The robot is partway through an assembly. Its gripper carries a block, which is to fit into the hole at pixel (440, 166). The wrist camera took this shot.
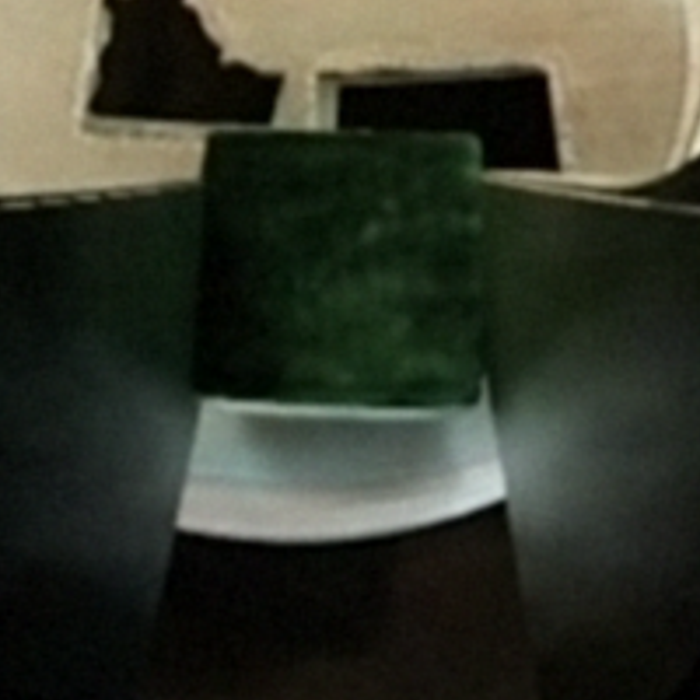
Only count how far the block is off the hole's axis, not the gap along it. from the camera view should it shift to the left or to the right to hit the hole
to the right

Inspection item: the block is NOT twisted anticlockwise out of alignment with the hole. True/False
True

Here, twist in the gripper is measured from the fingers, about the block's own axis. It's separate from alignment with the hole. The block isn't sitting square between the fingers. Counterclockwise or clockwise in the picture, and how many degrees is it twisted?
Clockwise, 2°

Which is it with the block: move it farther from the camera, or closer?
Move it farther from the camera, 26.2 mm.

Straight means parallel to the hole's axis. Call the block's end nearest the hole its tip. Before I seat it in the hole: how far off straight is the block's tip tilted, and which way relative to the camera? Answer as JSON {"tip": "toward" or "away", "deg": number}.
{"tip": "away", "deg": 11}

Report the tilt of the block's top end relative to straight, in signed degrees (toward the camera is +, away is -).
+11°

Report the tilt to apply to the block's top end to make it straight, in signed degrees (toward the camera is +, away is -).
-11°
